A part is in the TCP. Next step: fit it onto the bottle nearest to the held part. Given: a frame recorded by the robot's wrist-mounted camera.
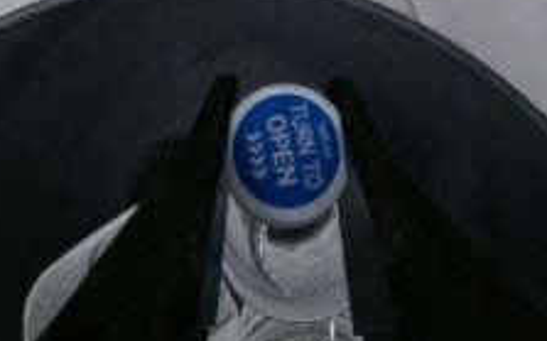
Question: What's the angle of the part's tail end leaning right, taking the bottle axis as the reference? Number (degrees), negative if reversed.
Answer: 1
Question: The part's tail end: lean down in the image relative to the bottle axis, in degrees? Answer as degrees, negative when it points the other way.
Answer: -9
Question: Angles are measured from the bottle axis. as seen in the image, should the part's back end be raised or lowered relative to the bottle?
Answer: it should be lowered.
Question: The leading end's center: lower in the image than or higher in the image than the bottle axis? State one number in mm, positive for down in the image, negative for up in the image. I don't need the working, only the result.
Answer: -19.2
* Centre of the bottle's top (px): (307, 241)
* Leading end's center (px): (284, 159)
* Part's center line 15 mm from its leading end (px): (286, 149)
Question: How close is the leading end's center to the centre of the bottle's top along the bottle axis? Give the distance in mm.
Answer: Hard to tell from nearly end-on: about 0 to 10 mm. A side view would settle it.
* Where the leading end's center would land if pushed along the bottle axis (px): (283, 158)
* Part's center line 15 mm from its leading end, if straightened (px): (285, 160)
